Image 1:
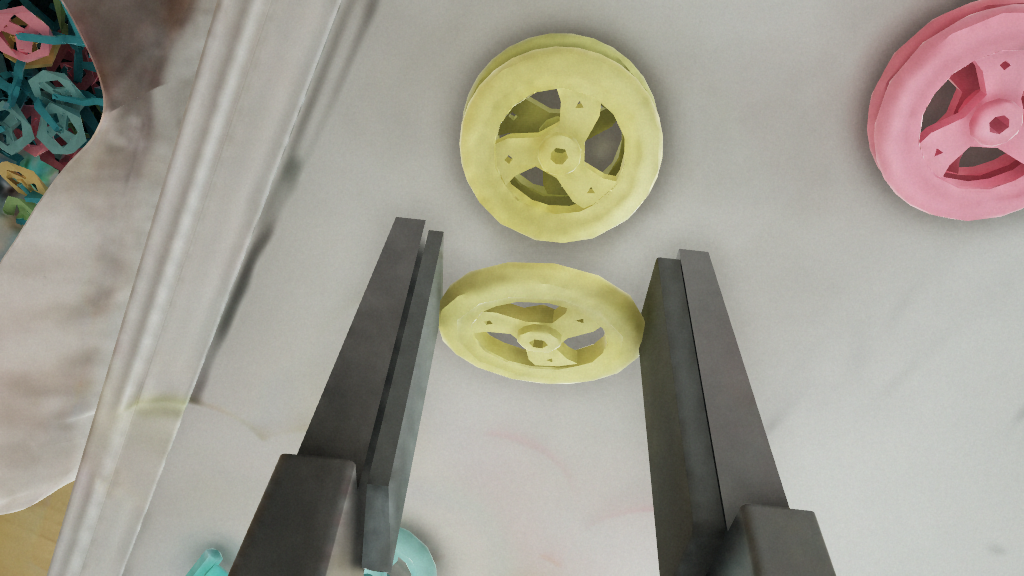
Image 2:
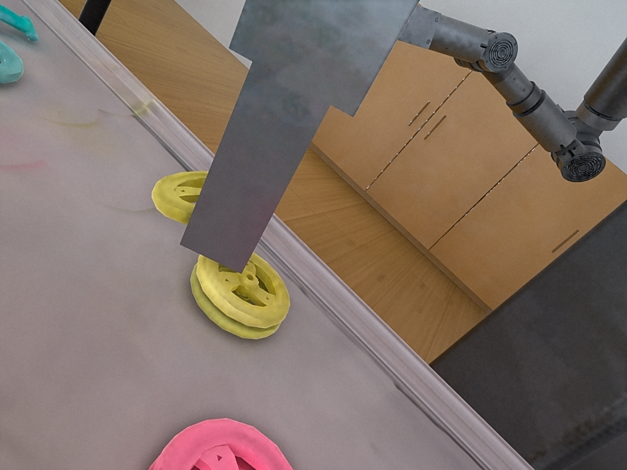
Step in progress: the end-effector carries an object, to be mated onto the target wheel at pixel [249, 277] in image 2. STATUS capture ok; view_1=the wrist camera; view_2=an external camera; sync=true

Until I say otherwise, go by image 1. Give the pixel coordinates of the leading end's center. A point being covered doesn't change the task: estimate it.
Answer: (541, 314)
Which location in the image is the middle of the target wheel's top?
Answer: (559, 156)
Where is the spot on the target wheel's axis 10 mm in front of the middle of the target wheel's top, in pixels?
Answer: (556, 182)
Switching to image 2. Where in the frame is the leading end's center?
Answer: (213, 206)
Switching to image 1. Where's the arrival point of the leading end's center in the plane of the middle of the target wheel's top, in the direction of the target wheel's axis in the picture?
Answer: (546, 273)
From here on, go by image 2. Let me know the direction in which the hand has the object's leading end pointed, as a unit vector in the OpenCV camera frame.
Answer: [-0.18, 0.88, 0.45]
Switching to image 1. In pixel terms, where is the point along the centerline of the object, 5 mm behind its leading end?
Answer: (538, 343)
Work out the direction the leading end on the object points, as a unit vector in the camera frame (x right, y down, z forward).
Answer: [0.12, -0.84, 0.53]
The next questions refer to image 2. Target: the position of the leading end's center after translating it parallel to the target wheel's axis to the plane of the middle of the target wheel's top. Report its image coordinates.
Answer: (189, 238)
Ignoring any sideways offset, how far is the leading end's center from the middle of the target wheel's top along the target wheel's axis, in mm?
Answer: 12.4 mm
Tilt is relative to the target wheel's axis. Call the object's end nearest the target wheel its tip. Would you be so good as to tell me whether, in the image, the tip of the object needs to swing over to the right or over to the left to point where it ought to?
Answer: It needs to swing 27° over to the left.
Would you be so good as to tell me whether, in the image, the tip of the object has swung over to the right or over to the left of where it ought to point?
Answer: It has swung 27° over to the right.
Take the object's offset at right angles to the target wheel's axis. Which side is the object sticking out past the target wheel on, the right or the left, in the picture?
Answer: left
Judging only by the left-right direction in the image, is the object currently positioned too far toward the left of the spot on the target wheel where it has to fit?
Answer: Yes
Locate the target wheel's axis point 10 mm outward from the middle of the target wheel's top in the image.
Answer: (269, 253)
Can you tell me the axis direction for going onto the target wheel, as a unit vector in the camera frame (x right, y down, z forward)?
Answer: [-0.61, 0.70, 0.38]
